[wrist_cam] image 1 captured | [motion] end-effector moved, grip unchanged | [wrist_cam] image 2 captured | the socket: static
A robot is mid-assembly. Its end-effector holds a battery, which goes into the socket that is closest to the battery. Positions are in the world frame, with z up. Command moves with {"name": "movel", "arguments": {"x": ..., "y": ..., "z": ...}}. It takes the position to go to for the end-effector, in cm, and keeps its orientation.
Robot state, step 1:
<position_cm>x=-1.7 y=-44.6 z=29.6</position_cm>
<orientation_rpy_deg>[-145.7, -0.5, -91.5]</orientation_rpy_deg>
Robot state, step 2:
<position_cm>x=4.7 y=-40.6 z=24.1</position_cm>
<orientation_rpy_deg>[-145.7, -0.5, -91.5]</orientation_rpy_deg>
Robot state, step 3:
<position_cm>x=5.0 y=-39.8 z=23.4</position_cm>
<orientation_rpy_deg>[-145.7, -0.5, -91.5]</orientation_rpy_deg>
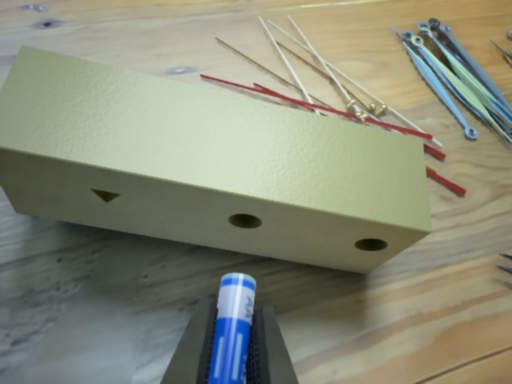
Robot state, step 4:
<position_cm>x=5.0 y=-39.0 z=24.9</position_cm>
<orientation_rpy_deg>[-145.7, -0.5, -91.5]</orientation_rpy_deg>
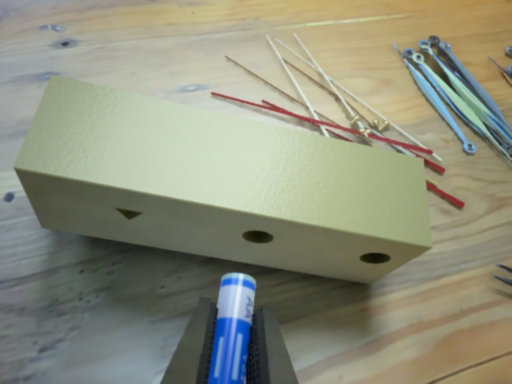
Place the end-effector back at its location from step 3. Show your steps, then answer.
Now at x=5.0 y=-39.0 z=24.9
Move by x=0.0 y=-0.8 z=-1.5
x: 5.0 + 0.0 = 5.0
y: -39.0 - 0.8 = -39.8
z: 24.9 - 1.5 = 23.4
Answer: {"name": "movel", "arguments": {"x": 5.0, "y": -39.8, "z": 23.4}}

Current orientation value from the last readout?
[-145.7, -0.5, -91.5]
